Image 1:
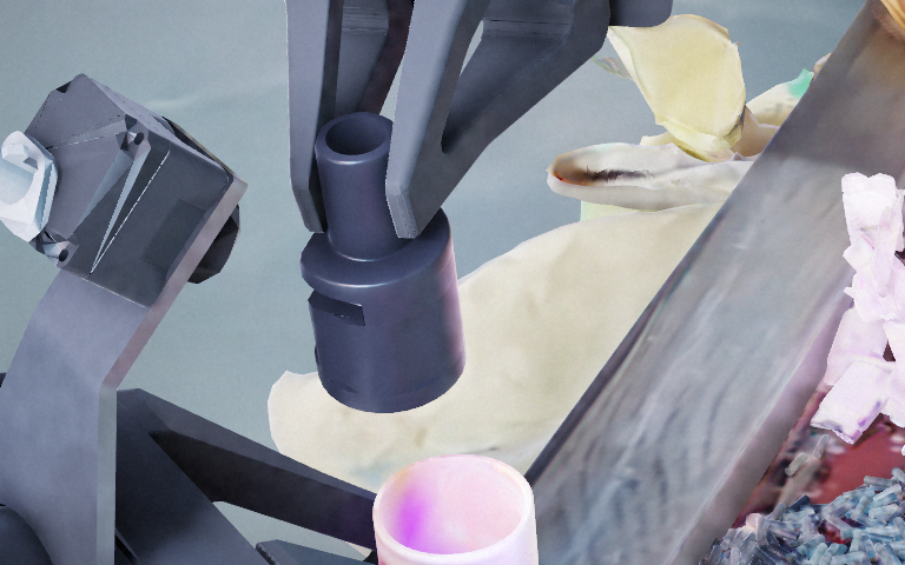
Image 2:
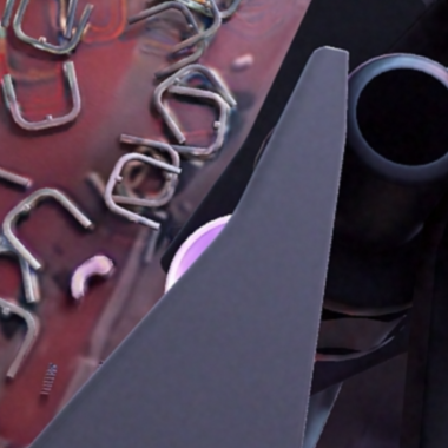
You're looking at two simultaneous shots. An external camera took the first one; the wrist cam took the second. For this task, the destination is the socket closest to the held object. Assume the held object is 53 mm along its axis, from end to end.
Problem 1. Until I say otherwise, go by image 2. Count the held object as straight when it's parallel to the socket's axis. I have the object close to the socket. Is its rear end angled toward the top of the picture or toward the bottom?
Top
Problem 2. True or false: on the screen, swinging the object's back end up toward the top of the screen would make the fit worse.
True
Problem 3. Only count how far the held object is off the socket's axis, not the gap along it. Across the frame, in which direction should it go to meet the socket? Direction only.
left
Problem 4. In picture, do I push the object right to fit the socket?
No
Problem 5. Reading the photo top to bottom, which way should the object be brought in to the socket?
Toward the top
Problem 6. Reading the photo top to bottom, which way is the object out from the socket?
Toward the bottom
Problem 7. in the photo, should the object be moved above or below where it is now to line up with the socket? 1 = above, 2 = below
1
